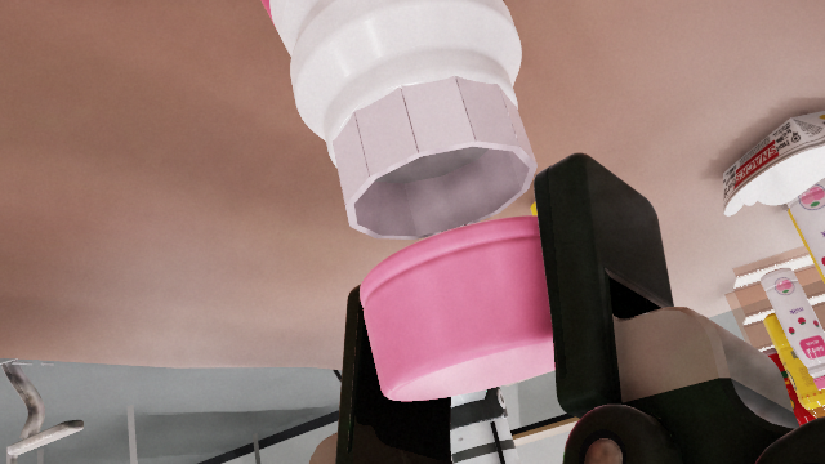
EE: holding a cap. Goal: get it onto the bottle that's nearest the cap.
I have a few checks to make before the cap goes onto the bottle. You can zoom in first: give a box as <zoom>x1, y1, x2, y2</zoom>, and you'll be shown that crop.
<zoom>260, 0, 630, 370</zoom>
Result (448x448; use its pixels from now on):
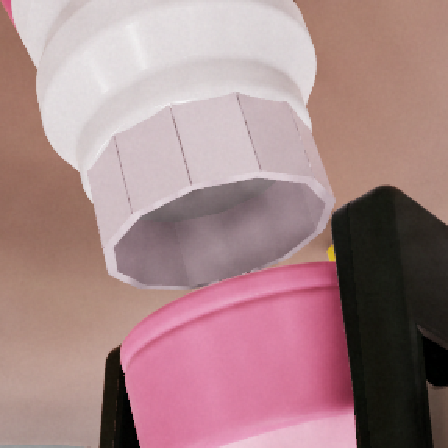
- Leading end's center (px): (253, 320)
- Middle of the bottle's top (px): (219, 238)
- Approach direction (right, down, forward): [-0.23, -0.89, 0.39]
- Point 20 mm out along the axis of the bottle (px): (256, 369)
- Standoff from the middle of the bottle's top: 11.2 mm
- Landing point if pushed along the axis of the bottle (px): (234, 251)
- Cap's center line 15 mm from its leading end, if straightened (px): (282, 420)
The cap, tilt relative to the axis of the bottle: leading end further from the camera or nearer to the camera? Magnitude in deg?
Nearer, 1°
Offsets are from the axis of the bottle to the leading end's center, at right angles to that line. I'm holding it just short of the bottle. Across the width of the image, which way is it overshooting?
To the right.
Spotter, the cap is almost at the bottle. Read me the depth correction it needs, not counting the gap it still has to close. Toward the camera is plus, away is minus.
+6.0 mm
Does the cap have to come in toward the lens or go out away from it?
in
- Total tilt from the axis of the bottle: 1°
